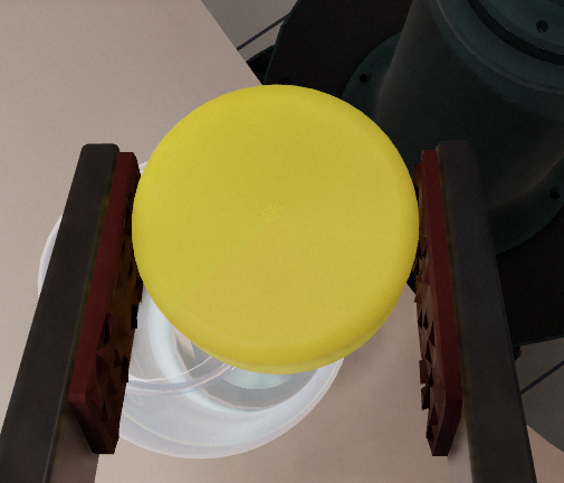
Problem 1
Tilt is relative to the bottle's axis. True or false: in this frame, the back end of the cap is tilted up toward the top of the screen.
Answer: True
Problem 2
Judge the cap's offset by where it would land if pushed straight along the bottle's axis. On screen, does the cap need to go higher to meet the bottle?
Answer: No
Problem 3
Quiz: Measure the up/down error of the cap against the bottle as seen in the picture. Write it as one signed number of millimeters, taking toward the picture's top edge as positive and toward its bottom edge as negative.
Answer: +5.1 mm
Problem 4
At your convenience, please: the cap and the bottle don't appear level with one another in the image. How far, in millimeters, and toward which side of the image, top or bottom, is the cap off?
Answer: Toward the top, 5.1 mm
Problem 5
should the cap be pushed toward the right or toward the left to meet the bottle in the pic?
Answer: toward the left
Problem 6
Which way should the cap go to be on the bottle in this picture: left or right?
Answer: left
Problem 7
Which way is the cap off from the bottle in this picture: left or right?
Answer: right
